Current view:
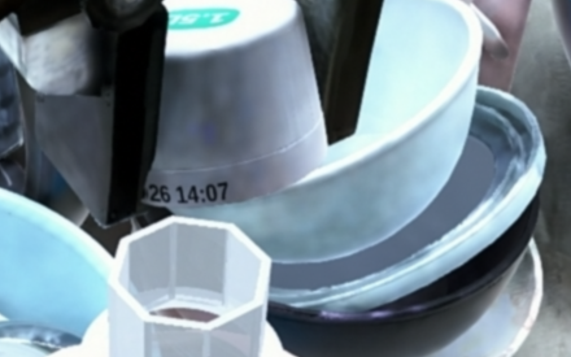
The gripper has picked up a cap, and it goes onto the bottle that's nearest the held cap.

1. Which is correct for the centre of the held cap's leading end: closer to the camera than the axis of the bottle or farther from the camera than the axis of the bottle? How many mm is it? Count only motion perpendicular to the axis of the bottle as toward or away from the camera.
farther, 2.3 mm
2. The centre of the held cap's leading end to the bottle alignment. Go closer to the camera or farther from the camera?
closer
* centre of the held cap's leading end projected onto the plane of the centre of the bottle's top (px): (213, 261)
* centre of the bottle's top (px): (189, 270)
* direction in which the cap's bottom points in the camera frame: [0.16, 0.89, 0.44]
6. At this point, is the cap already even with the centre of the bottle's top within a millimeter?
no
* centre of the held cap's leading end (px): (219, 163)
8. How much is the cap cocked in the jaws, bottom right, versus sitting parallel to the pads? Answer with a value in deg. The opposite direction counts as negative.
0
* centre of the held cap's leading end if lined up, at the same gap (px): (193, 171)
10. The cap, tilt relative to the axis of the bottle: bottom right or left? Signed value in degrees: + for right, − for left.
11
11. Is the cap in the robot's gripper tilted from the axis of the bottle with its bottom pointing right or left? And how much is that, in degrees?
right, 11 degrees
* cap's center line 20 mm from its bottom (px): (197, 31)
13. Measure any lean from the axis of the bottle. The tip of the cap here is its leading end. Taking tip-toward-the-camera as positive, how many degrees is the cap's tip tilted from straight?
17 degrees
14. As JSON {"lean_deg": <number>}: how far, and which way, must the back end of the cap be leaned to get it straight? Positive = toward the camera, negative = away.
{"lean_deg": 17}
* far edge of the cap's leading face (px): (226, 123)
